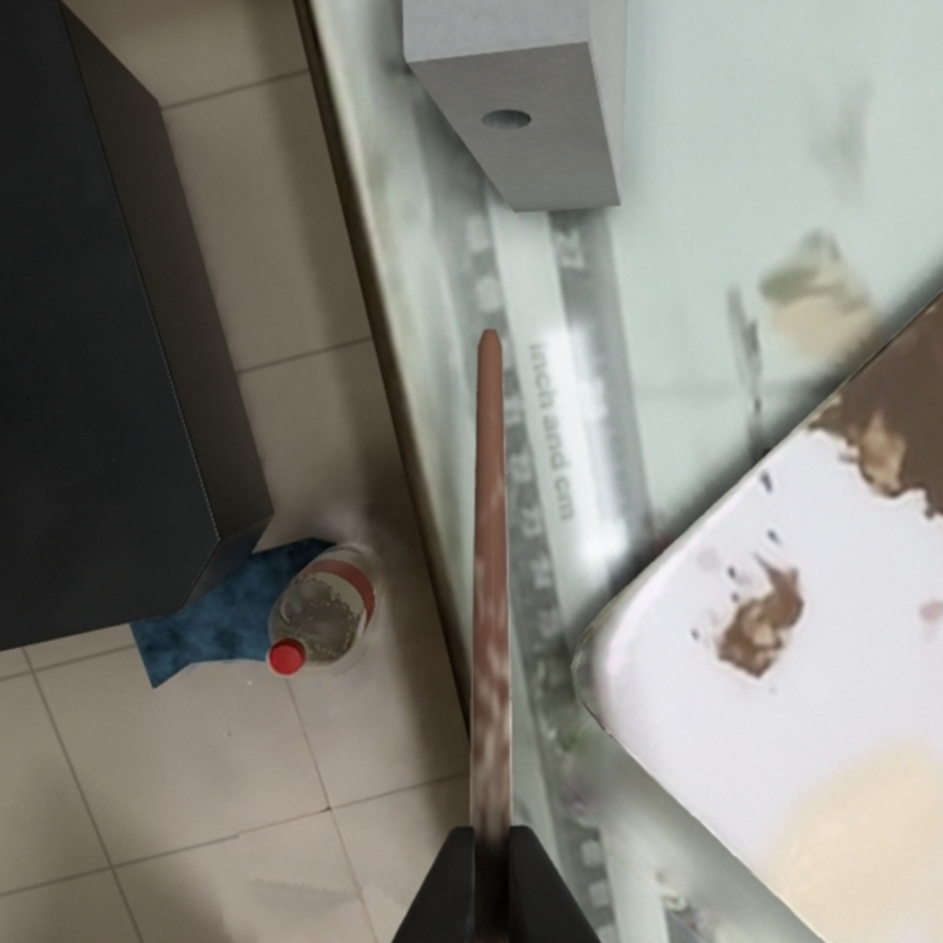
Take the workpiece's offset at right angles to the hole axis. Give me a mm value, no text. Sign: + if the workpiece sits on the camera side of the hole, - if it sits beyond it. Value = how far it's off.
-1.7
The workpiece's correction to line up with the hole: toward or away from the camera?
Toward
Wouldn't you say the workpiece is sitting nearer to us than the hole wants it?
No
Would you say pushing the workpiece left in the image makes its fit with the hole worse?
Yes
